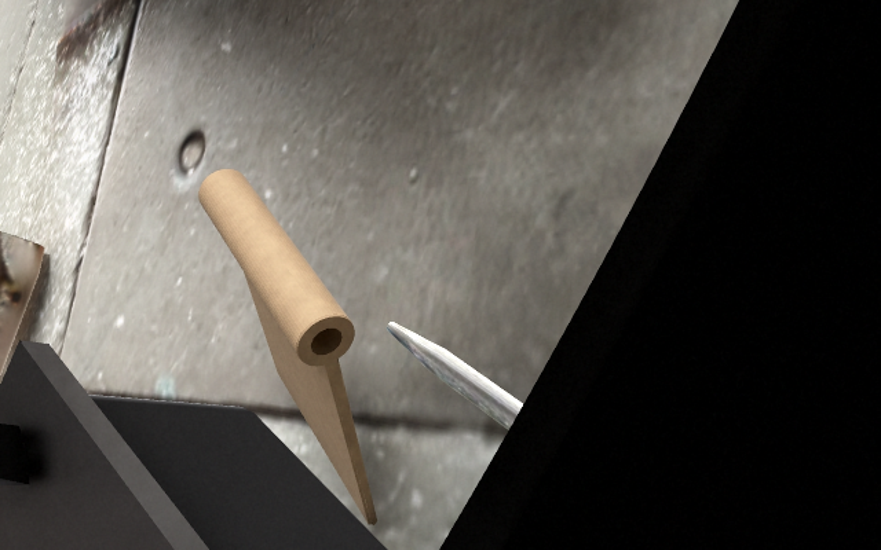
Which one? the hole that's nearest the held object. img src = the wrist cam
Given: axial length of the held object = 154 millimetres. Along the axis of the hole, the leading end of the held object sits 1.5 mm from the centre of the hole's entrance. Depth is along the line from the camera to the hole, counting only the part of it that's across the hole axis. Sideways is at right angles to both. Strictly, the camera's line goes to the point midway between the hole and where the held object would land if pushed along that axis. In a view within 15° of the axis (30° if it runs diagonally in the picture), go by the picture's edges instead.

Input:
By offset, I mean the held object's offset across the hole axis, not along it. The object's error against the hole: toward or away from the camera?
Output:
Away
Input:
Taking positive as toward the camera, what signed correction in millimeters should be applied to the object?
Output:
+5.4 mm
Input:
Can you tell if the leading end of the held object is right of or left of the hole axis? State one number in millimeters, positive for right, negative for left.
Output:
11.5
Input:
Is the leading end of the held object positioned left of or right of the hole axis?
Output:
Right
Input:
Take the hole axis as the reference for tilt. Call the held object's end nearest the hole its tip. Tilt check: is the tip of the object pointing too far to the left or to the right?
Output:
left
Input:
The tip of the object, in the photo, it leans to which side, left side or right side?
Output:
left
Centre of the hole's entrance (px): [326, 341]
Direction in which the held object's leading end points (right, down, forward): [-0.69, -0.44, 0.58]
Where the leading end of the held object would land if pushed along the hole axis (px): [386, 321]
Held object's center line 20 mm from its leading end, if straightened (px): [442, 392]
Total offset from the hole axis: 12.7 mm
